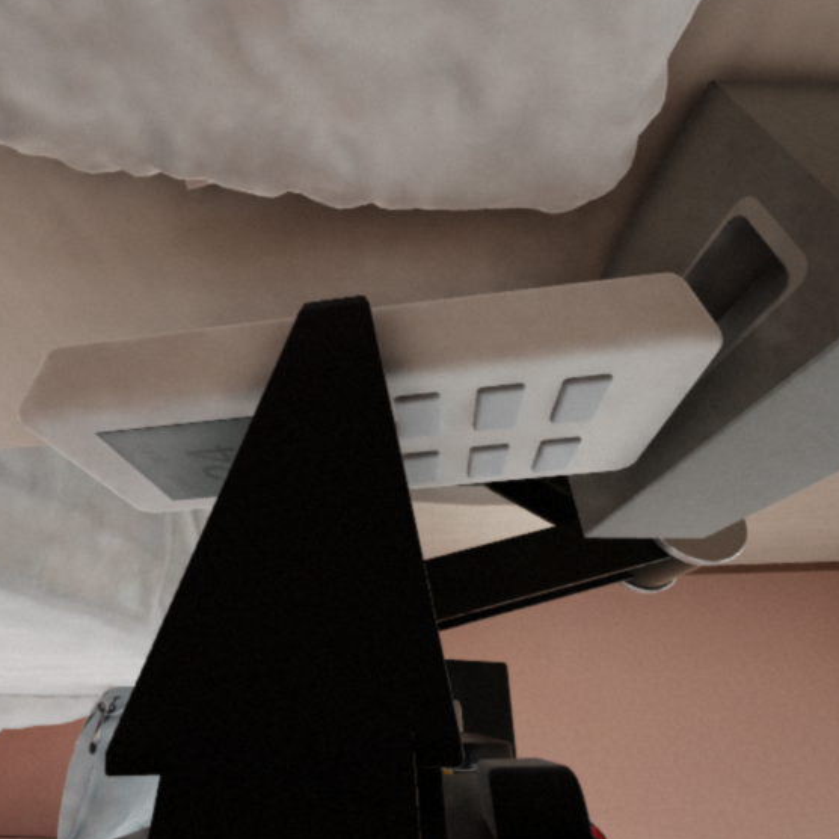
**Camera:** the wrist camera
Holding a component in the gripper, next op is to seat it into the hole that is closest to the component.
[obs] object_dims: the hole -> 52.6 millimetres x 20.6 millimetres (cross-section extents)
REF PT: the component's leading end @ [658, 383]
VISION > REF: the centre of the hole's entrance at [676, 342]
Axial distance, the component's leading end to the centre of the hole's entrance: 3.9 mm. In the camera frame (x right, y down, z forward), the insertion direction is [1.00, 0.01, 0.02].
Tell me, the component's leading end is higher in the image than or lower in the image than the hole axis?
Lower
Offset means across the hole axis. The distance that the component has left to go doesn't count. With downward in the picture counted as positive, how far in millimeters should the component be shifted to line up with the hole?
-9.2 mm
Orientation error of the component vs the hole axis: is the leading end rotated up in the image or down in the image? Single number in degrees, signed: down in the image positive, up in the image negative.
-7
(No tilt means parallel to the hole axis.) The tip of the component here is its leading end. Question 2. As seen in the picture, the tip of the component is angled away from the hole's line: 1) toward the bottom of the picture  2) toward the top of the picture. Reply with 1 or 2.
2
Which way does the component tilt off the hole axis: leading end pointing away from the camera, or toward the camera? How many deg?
Toward, 5°
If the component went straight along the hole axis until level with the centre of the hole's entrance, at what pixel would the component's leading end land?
[675, 383]
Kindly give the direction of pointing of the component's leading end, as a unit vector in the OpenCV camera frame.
[0.99, -0.10, -0.07]
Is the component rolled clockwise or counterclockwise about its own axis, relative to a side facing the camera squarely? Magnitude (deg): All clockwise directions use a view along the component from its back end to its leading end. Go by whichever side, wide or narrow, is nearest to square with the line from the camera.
Counterclockwise, 36°
